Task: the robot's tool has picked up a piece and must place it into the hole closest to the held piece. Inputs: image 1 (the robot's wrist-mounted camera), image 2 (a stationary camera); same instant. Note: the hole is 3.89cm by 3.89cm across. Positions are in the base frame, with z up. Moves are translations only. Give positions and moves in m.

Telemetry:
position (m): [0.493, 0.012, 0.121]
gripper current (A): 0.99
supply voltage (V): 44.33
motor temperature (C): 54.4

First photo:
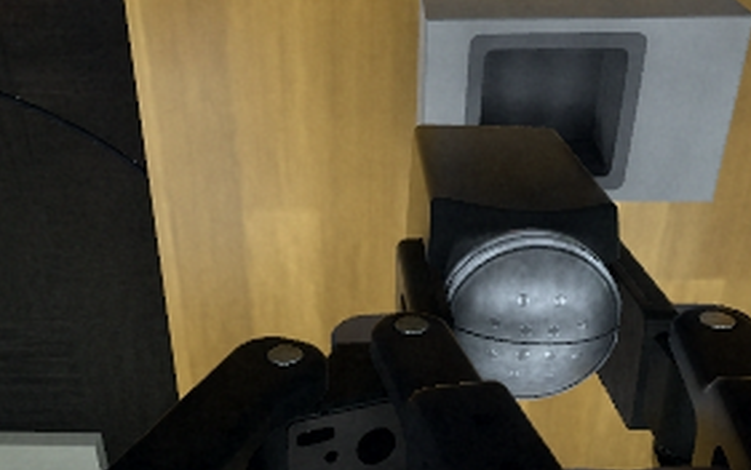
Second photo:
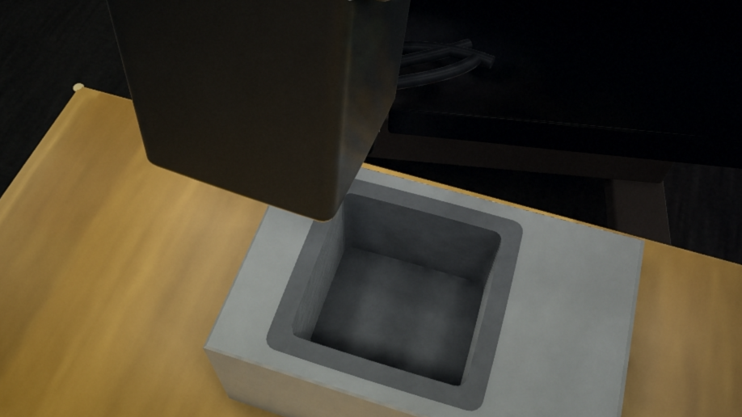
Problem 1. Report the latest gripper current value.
0.99 A

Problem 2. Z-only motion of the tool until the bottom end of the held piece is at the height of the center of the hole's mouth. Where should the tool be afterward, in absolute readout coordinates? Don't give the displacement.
[0.493, 0.012, 0.076]

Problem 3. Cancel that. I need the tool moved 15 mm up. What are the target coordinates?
[0.493, 0.012, 0.136]
